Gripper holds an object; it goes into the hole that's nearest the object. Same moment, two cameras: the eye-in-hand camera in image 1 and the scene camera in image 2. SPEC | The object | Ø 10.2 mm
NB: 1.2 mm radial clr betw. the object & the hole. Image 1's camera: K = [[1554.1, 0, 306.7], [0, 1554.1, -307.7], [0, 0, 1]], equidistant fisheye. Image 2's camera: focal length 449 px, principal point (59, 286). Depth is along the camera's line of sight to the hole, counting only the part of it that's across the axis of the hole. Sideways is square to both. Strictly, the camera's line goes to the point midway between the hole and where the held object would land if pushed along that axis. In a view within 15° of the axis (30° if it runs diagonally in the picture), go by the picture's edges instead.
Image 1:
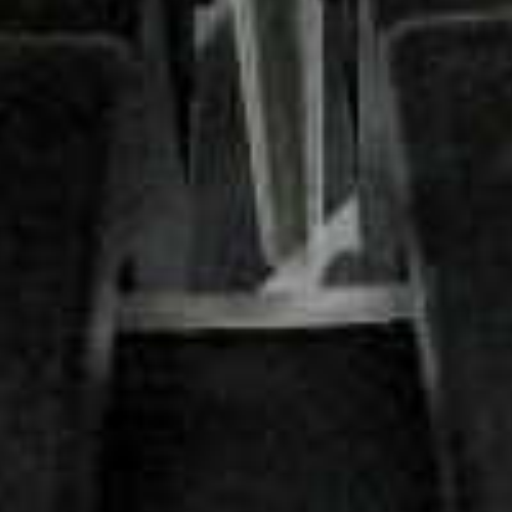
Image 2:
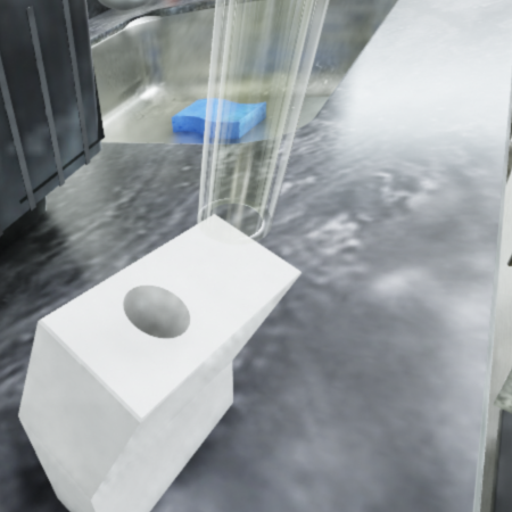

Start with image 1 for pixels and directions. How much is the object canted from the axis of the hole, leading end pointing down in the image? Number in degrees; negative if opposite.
1

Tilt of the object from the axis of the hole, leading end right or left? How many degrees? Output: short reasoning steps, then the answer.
Leading end at (292, 247)
50 mm back along its center line: (286, 157)
If it were straight, that would be at (178, 169)
The difference has a component of 101.6 px right
At about 6.4 px/mm, that's 101.6 / 6.4 = 15.9 mm
Its back end leans asin(15.9 / 50) = 19° that way, so its leading end points left
Answer: Left, 19°

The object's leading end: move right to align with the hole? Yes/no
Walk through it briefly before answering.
Leading end at (292, 247), hole at (351, 280)
Gap along the axis ≈ 22.5 mm
Pushed straight in, it lands at (332, 274)
Its miss has a component of 19.6 px left
Scale that way ≈ 5.12 px/mm
Offset = 19.6 / 5.12 = 3.8 mm
Answer: Yes

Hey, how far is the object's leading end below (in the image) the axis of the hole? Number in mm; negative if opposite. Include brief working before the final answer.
Leading end at (292, 247), hole at (351, 280)
Gap along the axis ≈ 22.5 mm
Pushed straight in, it lands at (332, 274)
Its miss has a component of 7.2 px up in the image
Scale that way ≈ 5.1 px/mm
Offset = 7.2 / 5.1 = 1.4 mm
Answer: -1.4
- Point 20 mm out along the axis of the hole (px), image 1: (317, 257)
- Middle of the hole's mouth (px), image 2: (156, 310)
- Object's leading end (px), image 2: (233, 221)
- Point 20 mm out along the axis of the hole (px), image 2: (199, 225)
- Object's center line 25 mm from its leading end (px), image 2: (264, 36)
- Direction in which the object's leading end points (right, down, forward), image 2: [0.16, 0.66, 0.74]
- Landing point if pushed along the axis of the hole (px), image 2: (178, 318)
